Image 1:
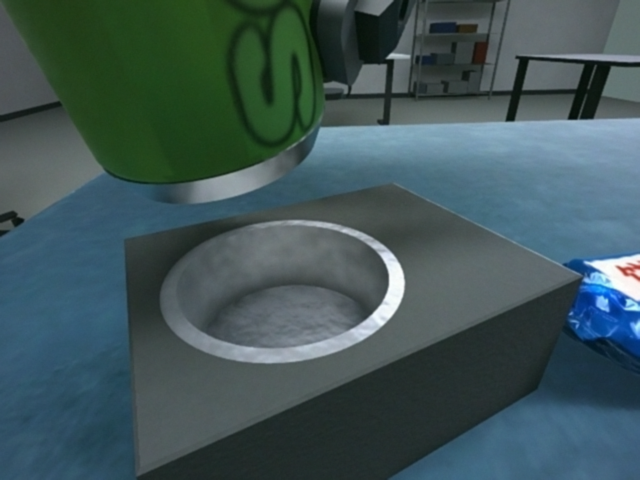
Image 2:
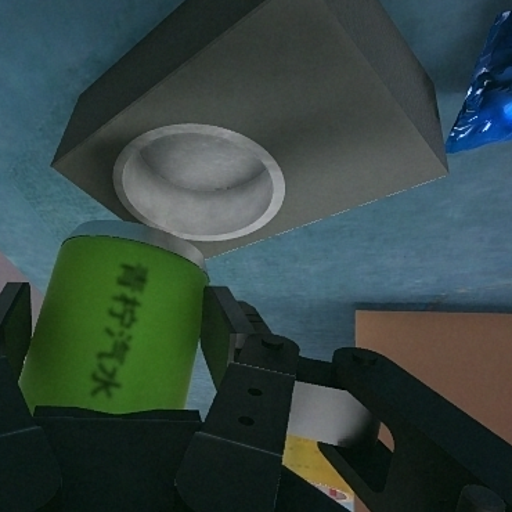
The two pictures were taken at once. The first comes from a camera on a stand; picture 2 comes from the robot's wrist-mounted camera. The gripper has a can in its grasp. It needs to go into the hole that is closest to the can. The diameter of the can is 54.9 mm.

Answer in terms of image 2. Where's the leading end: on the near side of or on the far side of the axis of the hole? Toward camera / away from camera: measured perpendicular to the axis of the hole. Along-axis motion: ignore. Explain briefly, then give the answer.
Image 2: leading end at [138, 249], hole at [194, 190]
Image 1: leading end at [223, 148], hole at [284, 271]
Let g be the gap along the axis, d the offset away from image 2's camera, and s the offset to the right in image 2
s ≈ -15.9 mm
In image 2 it looks 24.0 mm out along the axis: 0.75 g + 0.66 d + 0.04 s = 24.0
In image 1 it looks 32.8 mm out along the axis: 0.83 g - 0.47 d - 0.29 s = 32.8
Solving: g = 33.5 mm, d = -0.8 mm
So: Near side
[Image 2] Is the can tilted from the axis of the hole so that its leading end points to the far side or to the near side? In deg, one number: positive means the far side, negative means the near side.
-14
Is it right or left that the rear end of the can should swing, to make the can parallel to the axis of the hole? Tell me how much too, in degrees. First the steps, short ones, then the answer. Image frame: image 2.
Leading end at [138, 249]
50 mm back along its center line: [103, 385]
If it were straight, that would be at [105, 379]
The difference has a component of 2.5 px left
At about 3.1 px/mm, that's 2.5 / 3.1 = 0.8 mm
Its rear end leans asin(0.8 / 50) = 1° that way, so its leading end points right
So: Right, 1°
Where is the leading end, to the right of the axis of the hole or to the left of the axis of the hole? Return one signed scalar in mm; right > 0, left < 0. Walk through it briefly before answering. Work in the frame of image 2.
Leading end at [138, 249], hole at [194, 190]
Gap along the axis ≈ 33.5 mm
Pushed straight in, it lands at [155, 181]
Its miss has a component of 40.2 px left
Scale that way ≈ 2.53 px/mm
Offset = 40.2 / 2.53 = 15.9 mm
So: -15.9
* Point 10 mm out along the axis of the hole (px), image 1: [282, 240]
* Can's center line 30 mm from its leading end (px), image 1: [178, 14]
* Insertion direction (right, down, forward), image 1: [0.02, 0.87, 0.48]
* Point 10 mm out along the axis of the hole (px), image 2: [190, 209]
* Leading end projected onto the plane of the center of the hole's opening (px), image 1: [240, 258]
